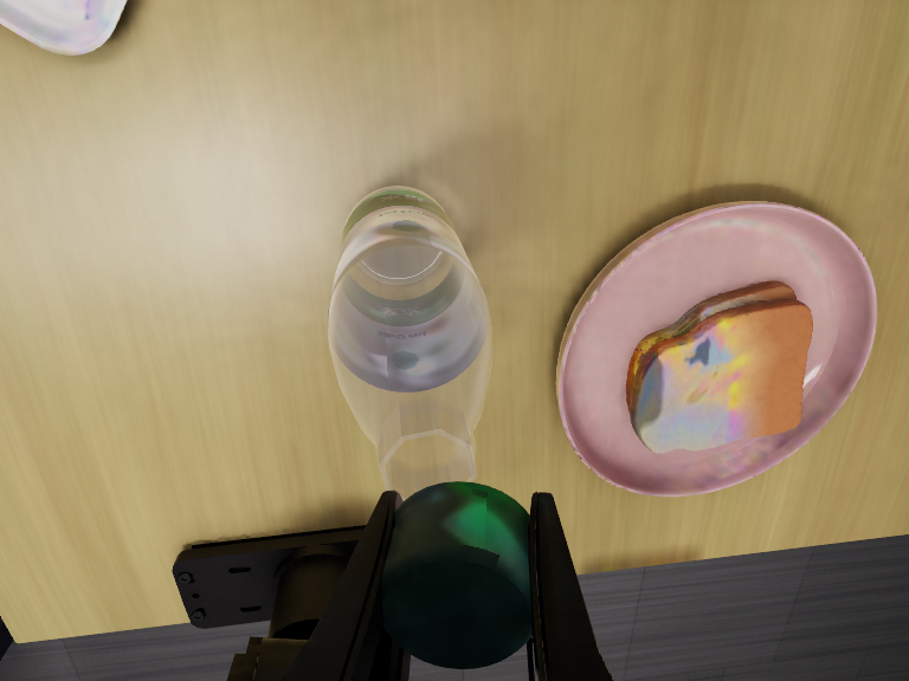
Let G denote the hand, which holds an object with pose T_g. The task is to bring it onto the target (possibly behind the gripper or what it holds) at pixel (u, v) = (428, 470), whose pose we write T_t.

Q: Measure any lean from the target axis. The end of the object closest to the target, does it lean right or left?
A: It leans right.
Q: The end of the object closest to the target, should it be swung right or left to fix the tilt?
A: It should be swung left.
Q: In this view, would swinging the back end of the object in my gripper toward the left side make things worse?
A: Yes
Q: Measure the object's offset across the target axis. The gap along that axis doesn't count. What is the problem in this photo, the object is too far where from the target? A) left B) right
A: B
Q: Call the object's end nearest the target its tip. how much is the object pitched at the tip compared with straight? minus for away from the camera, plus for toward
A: -4°
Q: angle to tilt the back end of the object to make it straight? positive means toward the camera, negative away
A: -4°
